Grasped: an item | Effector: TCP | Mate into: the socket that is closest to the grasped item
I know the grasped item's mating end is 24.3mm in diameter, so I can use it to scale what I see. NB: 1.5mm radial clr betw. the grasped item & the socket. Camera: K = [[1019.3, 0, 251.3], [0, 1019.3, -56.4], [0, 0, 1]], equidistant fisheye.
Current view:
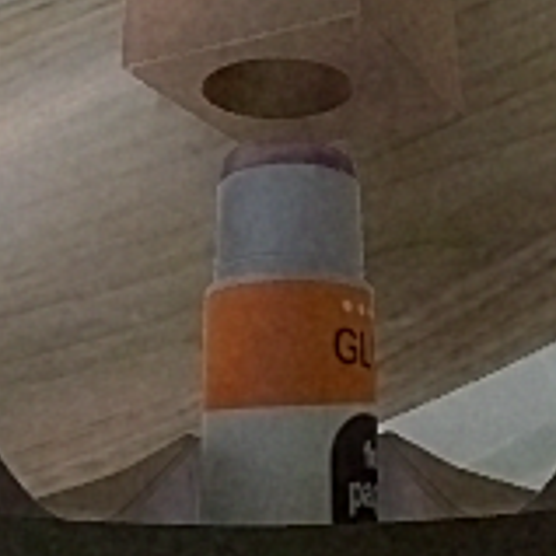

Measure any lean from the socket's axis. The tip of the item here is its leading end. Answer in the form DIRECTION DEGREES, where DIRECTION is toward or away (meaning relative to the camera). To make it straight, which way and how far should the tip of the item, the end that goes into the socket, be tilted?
toward 3
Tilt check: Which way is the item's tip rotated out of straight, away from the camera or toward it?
The tip is rotated 3° away from the camera.
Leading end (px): [287, 158]
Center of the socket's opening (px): [277, 90]
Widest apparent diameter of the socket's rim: 153 px
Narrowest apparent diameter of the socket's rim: 61 px
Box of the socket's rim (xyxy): [200, 57, 353, 119]
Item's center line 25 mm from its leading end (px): [288, 298]
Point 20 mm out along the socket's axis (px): [277, 197]
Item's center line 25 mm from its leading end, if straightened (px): [287, 299]
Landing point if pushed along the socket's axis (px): [287, 90]
